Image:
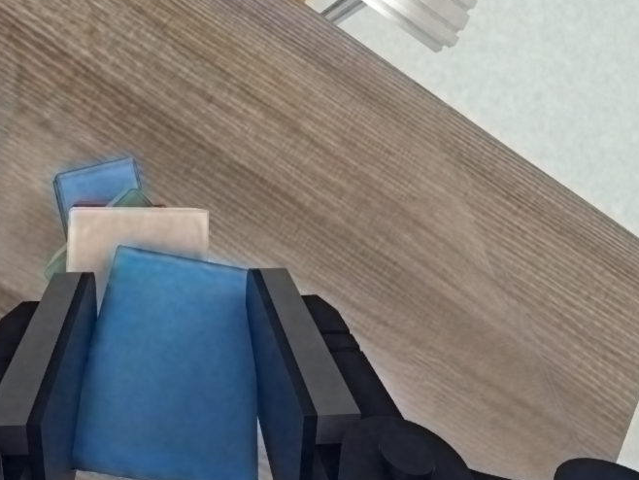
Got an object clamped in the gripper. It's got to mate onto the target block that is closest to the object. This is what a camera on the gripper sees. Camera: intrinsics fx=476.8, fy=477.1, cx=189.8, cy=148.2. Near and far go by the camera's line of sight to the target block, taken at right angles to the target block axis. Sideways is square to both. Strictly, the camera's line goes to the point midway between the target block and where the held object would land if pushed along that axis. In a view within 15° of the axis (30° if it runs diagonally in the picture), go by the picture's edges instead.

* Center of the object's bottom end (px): (174, 325)
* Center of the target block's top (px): (139, 277)
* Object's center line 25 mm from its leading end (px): (176, 374)
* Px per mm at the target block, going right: 4.8
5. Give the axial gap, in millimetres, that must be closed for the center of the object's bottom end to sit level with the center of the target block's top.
Can't tell exactly when looking along the axis: about 0 to 9 mm. A side view would help.
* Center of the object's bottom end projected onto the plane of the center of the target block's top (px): (171, 320)
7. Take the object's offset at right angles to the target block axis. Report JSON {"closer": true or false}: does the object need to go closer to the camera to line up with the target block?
{"closer": true}
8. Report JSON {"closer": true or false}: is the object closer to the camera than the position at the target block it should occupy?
{"closer": false}
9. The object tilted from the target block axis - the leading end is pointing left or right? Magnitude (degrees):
Right, 8°
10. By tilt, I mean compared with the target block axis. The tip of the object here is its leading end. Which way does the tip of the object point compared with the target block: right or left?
Right
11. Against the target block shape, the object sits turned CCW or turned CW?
CW
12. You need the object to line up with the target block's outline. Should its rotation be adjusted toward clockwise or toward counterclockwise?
It should be adjusted toward counterclockwise.
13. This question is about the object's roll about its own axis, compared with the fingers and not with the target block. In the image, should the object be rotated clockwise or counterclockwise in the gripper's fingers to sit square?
counterclockwise
